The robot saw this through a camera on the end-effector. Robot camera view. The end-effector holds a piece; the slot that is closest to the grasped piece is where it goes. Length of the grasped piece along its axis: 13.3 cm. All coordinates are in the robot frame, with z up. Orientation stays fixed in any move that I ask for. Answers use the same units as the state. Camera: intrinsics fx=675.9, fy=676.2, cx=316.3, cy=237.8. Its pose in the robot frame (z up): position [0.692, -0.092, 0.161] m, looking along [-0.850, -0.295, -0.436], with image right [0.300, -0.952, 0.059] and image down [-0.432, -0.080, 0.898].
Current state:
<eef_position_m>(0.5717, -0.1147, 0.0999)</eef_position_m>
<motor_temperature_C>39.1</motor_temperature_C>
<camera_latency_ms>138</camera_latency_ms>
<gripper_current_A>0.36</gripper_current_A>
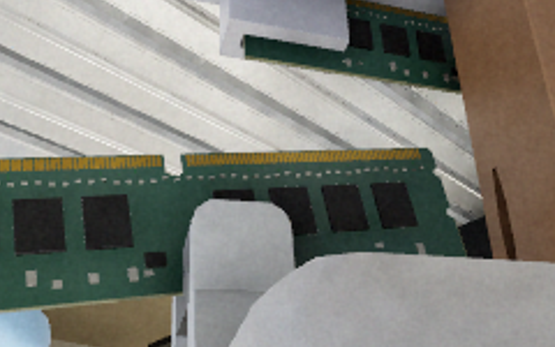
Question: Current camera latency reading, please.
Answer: 138 ms

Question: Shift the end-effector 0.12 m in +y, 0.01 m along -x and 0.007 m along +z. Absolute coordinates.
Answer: (0.5617, 0.0053, 0.1069)
